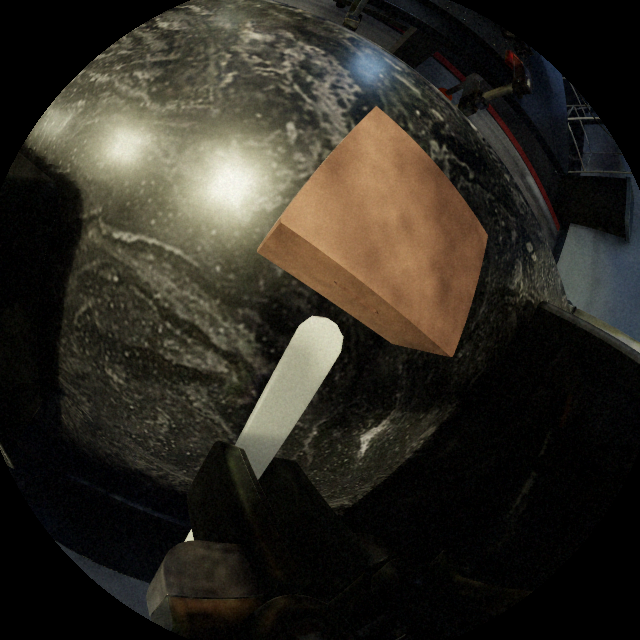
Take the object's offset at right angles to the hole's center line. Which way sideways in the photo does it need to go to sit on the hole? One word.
right
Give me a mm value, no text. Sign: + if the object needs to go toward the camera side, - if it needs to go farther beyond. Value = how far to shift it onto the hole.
5.9
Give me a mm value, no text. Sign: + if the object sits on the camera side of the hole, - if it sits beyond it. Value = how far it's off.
-5.9
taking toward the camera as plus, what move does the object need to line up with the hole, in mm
+5.9 mm
